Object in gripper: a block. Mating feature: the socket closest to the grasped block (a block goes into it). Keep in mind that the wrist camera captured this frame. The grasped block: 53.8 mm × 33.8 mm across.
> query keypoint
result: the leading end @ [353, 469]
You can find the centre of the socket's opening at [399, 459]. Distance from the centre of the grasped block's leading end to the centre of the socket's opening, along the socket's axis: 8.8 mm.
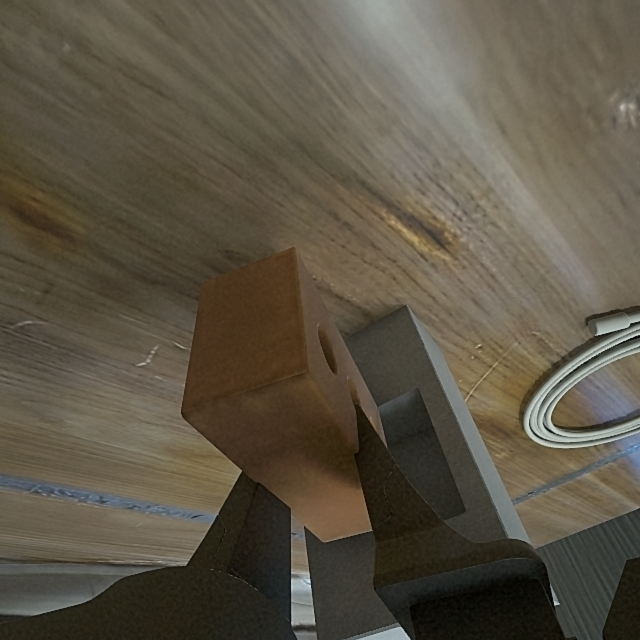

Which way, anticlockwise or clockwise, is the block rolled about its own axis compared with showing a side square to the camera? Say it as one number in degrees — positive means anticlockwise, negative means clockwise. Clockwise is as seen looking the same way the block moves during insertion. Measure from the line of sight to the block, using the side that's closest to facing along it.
-24
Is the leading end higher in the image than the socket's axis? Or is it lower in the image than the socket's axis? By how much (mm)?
14.8 mm lower
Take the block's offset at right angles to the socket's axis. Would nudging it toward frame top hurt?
No
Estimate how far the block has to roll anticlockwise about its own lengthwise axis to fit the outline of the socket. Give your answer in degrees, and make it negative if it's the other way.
2
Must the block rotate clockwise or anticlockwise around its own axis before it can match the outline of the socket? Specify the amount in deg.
2° anticlockwise
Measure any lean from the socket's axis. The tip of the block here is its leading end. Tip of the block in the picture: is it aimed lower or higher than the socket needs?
lower
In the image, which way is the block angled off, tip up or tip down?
Tip down
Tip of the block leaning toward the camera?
No
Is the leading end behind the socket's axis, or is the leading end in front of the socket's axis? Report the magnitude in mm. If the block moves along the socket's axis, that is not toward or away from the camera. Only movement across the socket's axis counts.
11.6 mm behind
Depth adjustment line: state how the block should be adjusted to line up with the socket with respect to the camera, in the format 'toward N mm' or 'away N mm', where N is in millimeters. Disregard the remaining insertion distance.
toward 11.6 mm
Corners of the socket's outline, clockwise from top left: [349, 420], [418, 387], [466, 512], [378, 545]
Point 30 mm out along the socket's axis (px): [367, 434]
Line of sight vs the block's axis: 30°
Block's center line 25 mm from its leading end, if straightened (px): [321, 449]
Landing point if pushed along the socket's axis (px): [362, 475]
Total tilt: 13°
